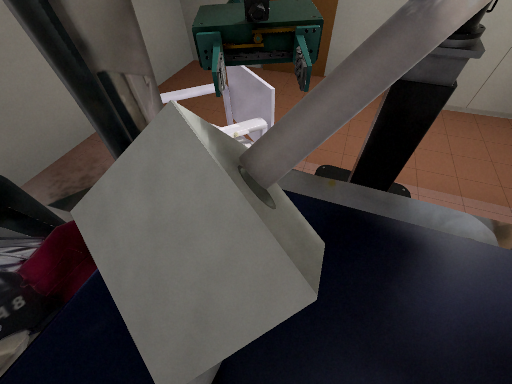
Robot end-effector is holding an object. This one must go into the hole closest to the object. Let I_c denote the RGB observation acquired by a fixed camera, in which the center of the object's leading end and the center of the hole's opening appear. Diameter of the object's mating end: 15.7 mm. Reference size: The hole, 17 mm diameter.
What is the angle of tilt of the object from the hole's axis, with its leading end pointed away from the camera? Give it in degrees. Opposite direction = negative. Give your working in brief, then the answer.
If it were straight, the object would be seen about 79° from end-on
It's seen about 80° from end-on
Its tail end leans 80 - 79 = 1° further from the camera, so its leading end points nearer to the camera
=> -1

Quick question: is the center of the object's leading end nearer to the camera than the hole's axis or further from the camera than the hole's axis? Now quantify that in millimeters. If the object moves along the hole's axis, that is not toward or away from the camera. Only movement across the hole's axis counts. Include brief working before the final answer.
Leading end at (253, 173), hole at (257, 186)
Gap along the axis ≈ 1.4 mm
Pushed straight in, it lands at (250, 175)
Its miss has a component of 2.5 px further from the camera
Scale that way ≈ 0.57 px/mm
Offset = 2.5 / 0.57 = 4.4 mm
=> further, 4.4 mm

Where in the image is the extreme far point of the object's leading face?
(256, 171)

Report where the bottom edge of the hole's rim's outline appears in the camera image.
(273, 205)

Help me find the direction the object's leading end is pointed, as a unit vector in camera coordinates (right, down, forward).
[-0.74, 0.63, 0.22]

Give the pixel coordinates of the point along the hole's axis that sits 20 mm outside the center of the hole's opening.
(302, 148)

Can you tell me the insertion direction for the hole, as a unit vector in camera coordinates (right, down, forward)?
[-0.74, 0.63, 0.23]

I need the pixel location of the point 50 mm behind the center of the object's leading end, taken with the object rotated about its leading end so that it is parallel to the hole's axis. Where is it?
(371, 69)

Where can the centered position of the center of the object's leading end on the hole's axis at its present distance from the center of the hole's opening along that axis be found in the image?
(260, 184)

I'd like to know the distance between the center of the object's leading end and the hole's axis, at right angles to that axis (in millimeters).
6.3 mm
